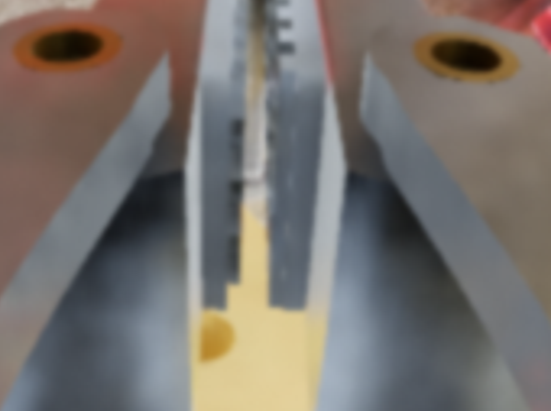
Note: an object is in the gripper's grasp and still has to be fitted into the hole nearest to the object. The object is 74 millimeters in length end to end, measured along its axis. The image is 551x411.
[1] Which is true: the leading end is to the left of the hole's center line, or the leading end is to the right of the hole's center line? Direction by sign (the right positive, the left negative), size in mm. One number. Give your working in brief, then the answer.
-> Leading end at (250, 193), hole at (198, 335)
Gap along the axis ≈ 30.8 mm
Pushed straight in, it lands at (226, 337)
Its miss has a component of 27.8 px to the right
Scale that way ≈ 5.85 px/mm
Offset = 27.8 / 5.85 = 4.8 mm
=> 4.8
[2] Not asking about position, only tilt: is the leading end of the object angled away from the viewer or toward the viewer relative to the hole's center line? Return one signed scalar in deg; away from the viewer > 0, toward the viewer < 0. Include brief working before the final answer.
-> If it were straight, the object would be seen about 55° from end-on
It's seen about 55° from end-on
Its rear end leans 55 - 55 = 0°
=> 0
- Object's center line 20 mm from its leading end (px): (254, 73)
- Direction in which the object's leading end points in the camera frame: [-0.02, 0.86, 0.50]
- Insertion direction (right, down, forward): [-0.12, 0.86, 0.50]
